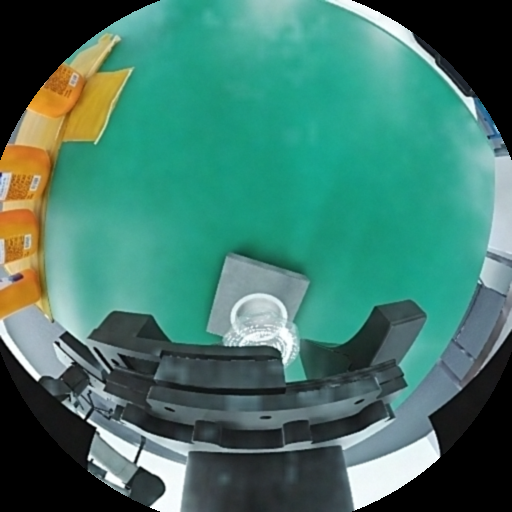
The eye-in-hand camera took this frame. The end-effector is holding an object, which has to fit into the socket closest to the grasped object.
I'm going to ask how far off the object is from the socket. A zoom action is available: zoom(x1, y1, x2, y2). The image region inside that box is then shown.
zoom(210, 270, 310, 370)
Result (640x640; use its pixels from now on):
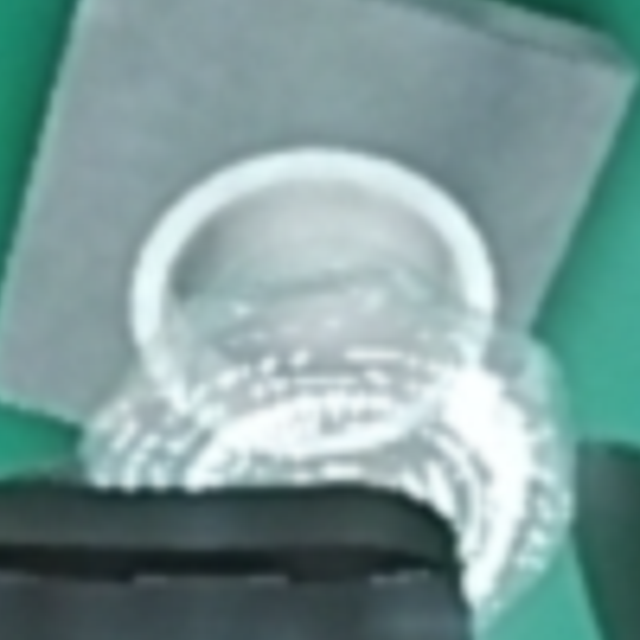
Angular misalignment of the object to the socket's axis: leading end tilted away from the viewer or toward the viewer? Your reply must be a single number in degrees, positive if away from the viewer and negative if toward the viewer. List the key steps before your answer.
If it were straight, the object would be seen about 33° from end-on
It's seen about 33° from end-on
Its back end leans 33 - 33 = 0°
=> 0
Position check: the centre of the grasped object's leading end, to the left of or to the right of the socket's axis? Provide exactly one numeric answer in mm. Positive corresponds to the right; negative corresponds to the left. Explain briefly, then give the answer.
Leading end at (323, 347), socket at (313, 314)
Gap along the axis ≈ 6.4 mm
Pushed straight in, it lands at (322, 325)
Its miss has a component of 7.6 px to the right
Scale that way ≈ 6.27 px/mm
Offset = 7.6 / 6.27 = 1.2 mm
=> 1.2
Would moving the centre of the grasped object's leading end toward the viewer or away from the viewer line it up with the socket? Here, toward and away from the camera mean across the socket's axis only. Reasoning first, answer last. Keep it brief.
Leading end at (323, 347), socket at (313, 314)
Gap along the axis ≈ 6.4 mm
Pushed straight in, it lands at (322, 325)
Its miss has a component of 11.4 px away from the viewer
Scale that way ≈ 5.23 px/mm
Offset = 11.4 / 5.23 = 2.2 mm
=> Toward
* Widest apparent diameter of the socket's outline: 305 px
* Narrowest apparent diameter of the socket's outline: 256 px
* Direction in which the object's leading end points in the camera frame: [-0.02, -0.21, 0.98]
